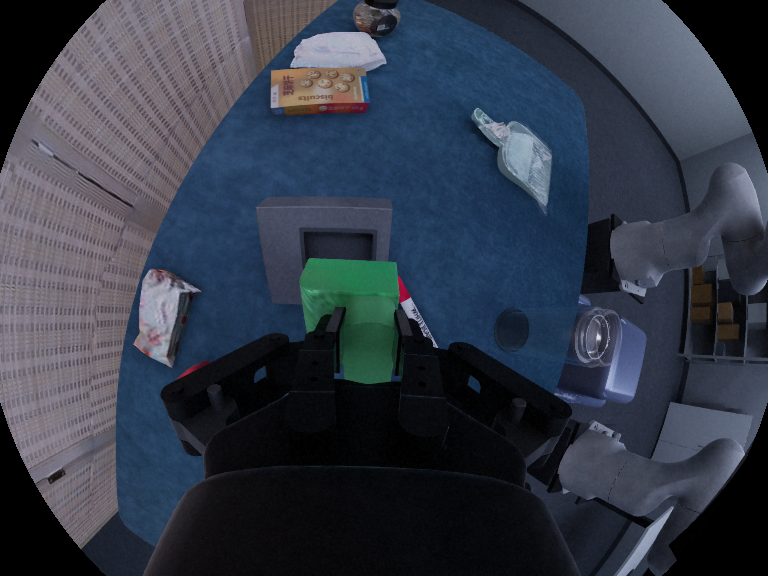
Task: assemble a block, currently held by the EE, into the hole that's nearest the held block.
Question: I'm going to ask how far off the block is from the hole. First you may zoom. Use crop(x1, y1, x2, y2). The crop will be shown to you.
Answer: crop(270, 170, 500, 400)
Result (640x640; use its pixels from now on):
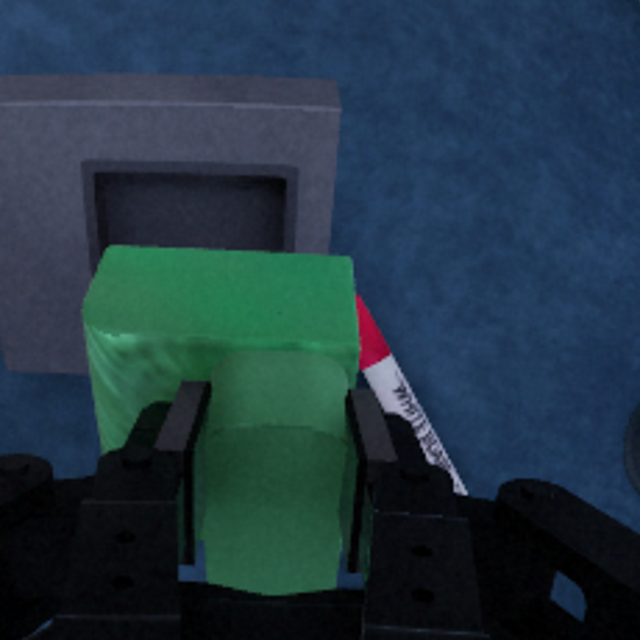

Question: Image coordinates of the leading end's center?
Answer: (227, 354)

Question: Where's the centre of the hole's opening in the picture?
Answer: (190, 264)

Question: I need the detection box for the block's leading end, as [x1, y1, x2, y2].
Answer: [105, 243, 352, 447]

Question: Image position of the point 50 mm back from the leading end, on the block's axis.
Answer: (210, 497)

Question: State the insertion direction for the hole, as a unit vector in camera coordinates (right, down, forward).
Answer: [-0.03, -0.58, 0.81]

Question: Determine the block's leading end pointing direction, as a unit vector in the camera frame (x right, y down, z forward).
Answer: [-0.01, -0.58, 0.81]

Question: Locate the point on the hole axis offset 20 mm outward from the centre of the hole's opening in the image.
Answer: (183, 296)

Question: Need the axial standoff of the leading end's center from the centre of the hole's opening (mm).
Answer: 63.8 mm

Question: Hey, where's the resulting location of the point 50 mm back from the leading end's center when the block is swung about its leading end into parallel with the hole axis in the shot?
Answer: (213, 496)

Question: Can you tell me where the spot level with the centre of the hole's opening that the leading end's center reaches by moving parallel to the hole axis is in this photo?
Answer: (241, 237)

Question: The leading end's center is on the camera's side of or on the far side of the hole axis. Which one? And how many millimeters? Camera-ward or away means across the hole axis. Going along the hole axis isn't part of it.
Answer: camera's side, 13.5 mm

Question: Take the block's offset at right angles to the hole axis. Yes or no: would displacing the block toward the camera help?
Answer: No

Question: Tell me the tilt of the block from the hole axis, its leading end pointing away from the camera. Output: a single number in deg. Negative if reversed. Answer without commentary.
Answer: 0

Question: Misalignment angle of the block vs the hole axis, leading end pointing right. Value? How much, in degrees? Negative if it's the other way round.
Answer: 1
